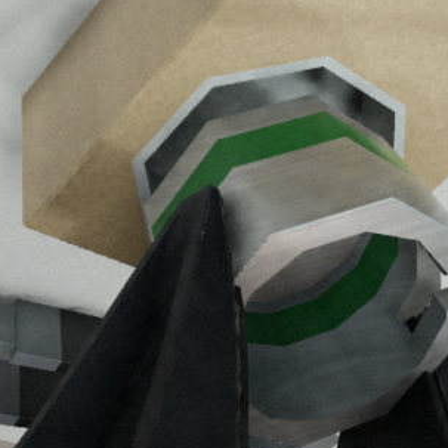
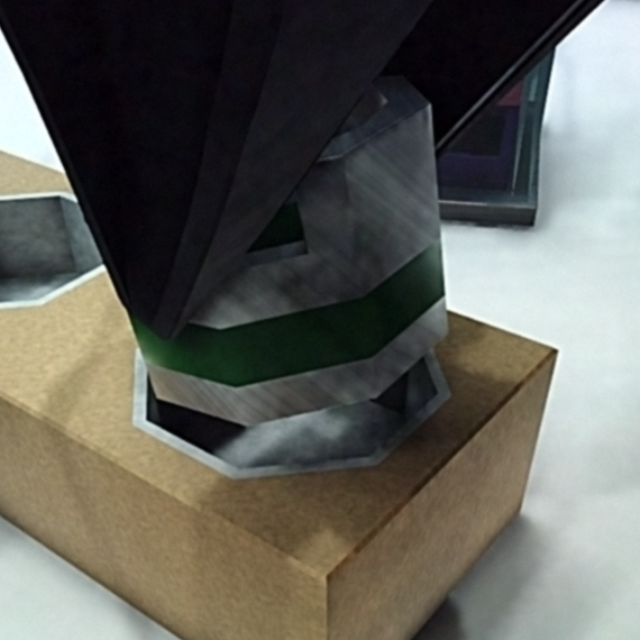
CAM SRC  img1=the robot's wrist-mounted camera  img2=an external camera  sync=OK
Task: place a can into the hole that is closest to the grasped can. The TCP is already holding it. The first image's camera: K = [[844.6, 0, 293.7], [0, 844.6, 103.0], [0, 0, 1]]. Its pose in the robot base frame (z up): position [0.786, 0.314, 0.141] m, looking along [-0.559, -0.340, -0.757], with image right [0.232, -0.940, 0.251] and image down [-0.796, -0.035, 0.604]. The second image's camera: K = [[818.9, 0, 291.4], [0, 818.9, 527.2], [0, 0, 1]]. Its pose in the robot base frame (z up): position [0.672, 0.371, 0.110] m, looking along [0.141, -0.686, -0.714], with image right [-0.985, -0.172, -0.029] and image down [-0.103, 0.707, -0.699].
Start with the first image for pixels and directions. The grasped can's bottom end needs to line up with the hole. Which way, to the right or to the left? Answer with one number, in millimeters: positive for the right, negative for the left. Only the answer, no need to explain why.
2.5
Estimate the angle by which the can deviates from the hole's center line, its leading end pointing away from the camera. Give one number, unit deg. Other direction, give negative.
7
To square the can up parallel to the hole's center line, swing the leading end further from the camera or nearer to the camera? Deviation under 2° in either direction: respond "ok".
nearer
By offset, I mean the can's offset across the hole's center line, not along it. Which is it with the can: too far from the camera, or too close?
Too far from the camera, 0.8 mm.
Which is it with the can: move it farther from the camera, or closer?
Move it closer to the camera, 0.8 mm.
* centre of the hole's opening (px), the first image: (276, 175)
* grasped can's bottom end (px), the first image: (272, 211)
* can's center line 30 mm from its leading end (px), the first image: (342, 332)
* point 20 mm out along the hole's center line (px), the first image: (305, 260)
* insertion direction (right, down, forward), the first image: [-0.25, -0.60, 0.76]
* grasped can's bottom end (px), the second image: (295, 340)
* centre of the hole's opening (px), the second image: (286, 371)
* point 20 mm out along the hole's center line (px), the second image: (282, 250)
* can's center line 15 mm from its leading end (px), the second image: (274, 241)
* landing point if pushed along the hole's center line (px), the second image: (296, 379)
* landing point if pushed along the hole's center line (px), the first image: (263, 183)
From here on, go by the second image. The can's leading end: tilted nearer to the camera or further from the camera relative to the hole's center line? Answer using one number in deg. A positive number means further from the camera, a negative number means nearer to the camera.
-5
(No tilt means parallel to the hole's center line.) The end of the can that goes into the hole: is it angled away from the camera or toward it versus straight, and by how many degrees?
Toward the camera, 5°
